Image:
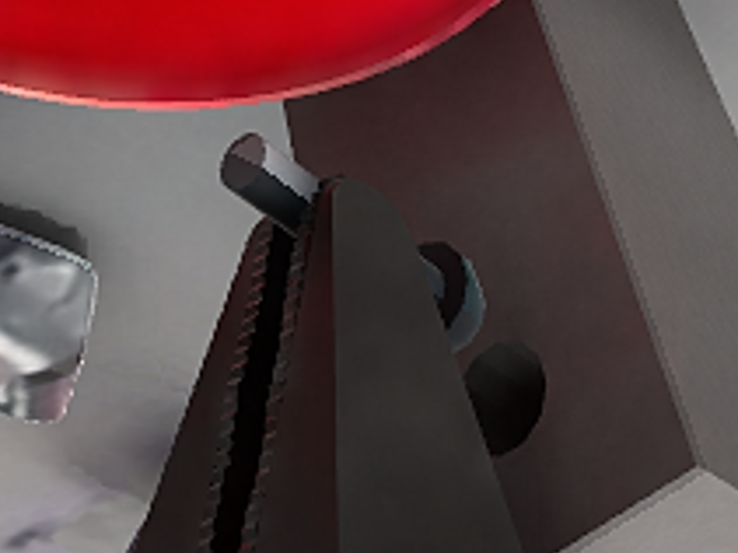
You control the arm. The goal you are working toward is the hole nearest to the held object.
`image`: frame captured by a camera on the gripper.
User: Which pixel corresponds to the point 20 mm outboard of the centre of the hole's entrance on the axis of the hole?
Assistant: [295, 279]
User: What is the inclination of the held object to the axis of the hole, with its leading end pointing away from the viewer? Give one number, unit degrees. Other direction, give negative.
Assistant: 0
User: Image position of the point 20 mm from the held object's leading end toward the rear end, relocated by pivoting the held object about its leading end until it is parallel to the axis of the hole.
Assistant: [245, 190]
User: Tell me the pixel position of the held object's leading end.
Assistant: [457, 319]
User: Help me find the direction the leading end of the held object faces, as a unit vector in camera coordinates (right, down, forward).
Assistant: [0.68, 0.56, 0.48]
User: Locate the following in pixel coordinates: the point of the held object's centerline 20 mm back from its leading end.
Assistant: [258, 171]
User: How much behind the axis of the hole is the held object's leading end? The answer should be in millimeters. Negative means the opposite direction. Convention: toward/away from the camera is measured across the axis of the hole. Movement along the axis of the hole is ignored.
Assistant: -0.2
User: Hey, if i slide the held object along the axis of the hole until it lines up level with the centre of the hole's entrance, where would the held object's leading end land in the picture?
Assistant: [523, 358]
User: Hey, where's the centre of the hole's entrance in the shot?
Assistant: [499, 398]
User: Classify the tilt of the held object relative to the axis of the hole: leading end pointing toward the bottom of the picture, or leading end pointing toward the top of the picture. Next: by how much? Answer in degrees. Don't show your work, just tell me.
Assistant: Down, 4°
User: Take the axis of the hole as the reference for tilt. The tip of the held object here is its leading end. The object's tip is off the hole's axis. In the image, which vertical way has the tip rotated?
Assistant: Down
